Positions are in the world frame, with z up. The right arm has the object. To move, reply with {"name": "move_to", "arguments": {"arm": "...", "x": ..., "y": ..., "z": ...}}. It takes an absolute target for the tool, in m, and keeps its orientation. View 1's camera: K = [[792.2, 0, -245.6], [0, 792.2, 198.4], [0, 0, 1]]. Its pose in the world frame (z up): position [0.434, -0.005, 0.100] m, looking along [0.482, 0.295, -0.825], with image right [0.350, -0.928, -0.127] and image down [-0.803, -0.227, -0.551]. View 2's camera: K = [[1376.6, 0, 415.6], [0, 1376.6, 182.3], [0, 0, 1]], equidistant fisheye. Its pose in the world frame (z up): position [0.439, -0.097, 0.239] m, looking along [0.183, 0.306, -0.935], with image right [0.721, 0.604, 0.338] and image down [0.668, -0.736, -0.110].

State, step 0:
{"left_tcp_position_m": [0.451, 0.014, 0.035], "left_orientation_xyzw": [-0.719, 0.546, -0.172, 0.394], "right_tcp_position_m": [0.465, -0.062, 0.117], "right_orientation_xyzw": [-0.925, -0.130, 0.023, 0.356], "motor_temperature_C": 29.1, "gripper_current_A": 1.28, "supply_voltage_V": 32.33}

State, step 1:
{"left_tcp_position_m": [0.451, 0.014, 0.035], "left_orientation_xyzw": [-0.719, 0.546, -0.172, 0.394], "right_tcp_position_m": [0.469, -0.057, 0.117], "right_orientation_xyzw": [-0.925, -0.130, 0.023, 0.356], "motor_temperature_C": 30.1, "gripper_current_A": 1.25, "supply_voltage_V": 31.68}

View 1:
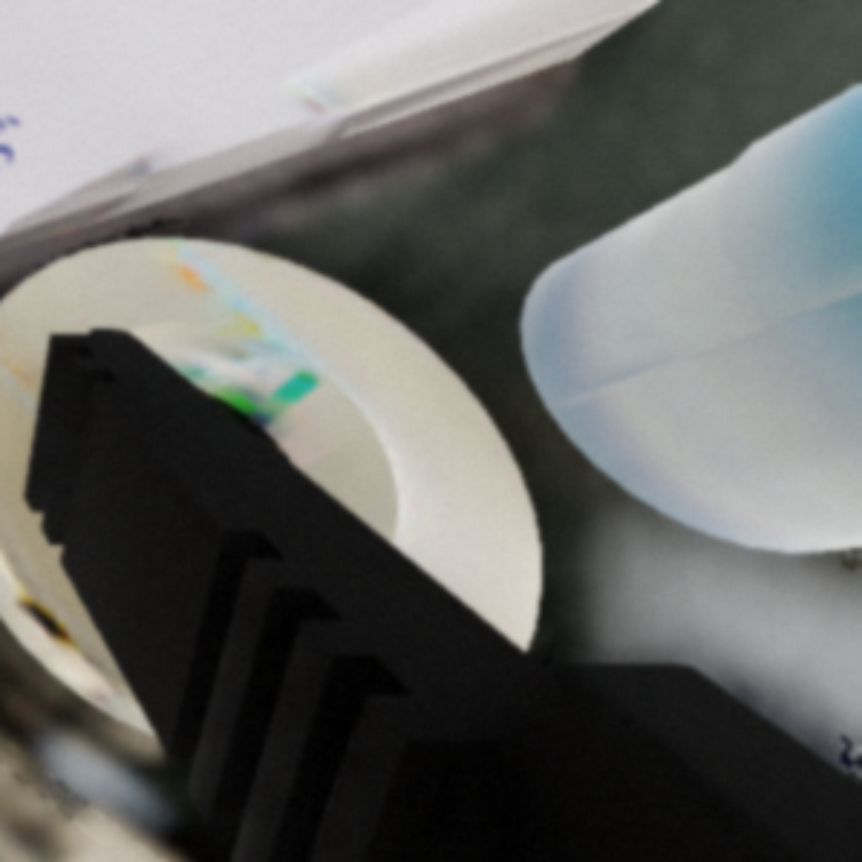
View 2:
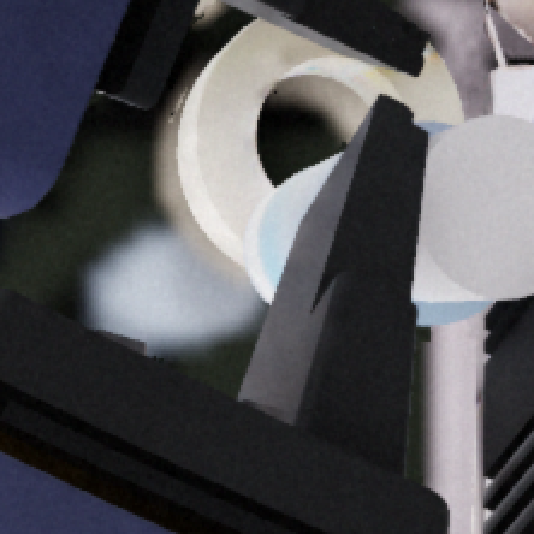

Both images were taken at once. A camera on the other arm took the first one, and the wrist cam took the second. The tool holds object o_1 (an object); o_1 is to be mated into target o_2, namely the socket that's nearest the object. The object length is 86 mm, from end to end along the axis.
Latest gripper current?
1.25 A
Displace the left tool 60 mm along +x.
{"name": "move_to", "arguments": {"arm": "left", "x": 0.511, "y": 0.014, "z": 0.035}}
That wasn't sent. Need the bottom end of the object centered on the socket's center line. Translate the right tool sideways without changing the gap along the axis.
{"name": "move_to", "arguments": {"arm": "right", "x": 0.463, "y": -0.035, "z": 0.117}}
